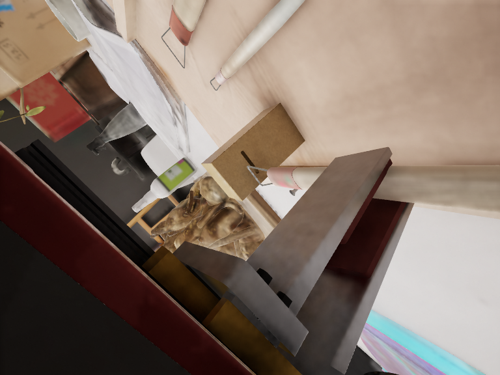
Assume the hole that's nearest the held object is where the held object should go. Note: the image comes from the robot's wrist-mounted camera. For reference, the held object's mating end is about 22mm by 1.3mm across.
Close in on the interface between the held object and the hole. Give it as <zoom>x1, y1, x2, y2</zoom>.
<zoom>230, 130, 340, 240</zoom>
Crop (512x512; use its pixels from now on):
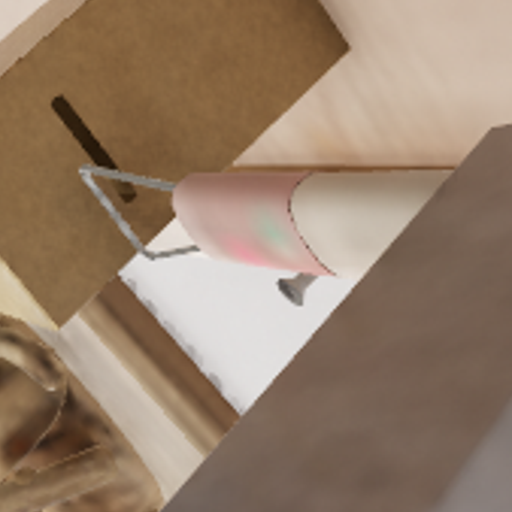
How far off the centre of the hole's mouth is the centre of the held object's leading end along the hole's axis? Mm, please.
1.9 mm
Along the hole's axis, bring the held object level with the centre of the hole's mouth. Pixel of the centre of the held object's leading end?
[107, 212]
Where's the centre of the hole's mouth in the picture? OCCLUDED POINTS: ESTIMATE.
[94, 150]
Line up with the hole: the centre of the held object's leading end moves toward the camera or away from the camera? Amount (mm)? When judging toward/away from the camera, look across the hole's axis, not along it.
toward, 2.8 mm
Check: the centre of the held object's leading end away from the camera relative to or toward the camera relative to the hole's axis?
away
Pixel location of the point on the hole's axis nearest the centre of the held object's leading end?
[98, 150]
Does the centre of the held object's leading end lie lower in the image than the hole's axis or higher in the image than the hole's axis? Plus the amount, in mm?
lower, 11.1 mm
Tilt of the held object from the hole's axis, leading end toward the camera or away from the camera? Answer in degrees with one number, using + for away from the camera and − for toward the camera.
-1
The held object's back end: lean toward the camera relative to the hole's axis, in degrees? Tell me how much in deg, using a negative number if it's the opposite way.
-1
